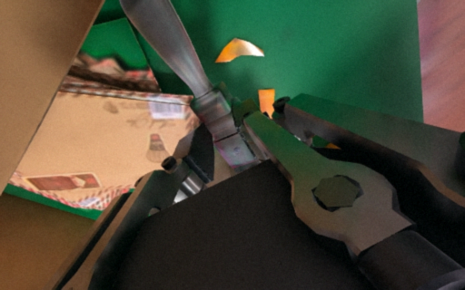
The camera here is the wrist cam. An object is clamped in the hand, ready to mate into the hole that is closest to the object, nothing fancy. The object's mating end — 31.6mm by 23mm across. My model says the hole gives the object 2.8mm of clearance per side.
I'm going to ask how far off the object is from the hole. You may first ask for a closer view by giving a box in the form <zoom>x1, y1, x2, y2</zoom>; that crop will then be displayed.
<zoom>110, 20, 320, 230</zoom>
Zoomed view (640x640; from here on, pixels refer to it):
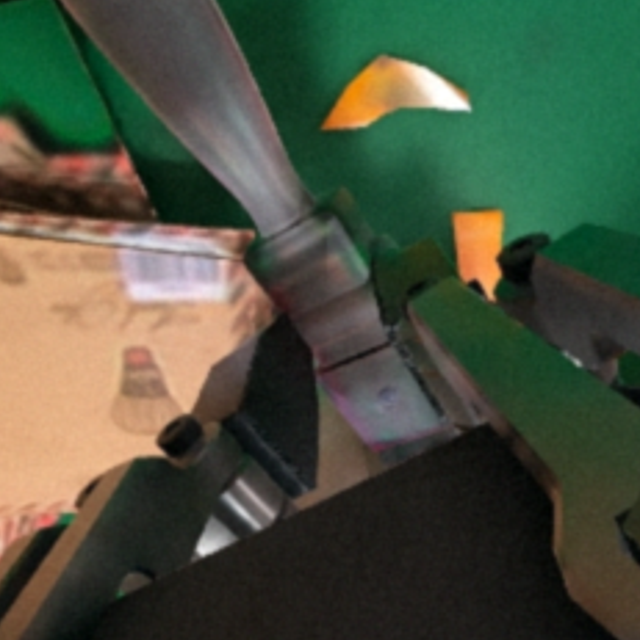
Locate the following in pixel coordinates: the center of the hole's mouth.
(427, 407)
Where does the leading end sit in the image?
(421, 412)
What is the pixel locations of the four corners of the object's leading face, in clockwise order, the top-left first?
(380, 403), (469, 371), (472, 423), (372, 454)
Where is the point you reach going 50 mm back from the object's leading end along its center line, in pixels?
(330, 276)
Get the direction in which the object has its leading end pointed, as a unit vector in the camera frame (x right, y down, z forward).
[0.50, 0.71, 0.50]
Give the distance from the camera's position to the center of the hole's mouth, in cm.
14.9 cm
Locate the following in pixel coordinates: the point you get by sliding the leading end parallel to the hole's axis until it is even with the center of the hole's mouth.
(423, 416)
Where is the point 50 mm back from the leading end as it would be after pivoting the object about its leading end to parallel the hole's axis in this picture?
(331, 280)
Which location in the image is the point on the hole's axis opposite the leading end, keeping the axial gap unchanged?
(425, 404)
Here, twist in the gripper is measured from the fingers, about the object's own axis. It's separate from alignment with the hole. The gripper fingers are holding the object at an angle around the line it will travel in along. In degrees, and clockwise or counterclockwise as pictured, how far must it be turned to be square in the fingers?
13 degrees, counterclockwise
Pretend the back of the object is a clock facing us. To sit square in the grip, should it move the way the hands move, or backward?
It should move backward, 13°.
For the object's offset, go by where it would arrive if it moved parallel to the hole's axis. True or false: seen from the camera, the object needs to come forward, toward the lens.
False
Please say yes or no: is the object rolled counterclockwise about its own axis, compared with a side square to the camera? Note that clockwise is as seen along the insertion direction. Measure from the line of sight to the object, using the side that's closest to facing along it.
no
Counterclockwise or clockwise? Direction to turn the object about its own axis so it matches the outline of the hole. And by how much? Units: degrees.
counterclockwise, 15°
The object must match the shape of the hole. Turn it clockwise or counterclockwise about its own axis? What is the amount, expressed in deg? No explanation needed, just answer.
counterclockwise, 15°
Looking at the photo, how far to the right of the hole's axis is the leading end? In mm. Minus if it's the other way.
-2.3
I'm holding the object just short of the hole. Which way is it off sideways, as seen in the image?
Left.
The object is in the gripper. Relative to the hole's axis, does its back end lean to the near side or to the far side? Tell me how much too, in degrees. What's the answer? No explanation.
far side, 3°
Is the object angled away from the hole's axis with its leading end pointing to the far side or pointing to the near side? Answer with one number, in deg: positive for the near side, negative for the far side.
3
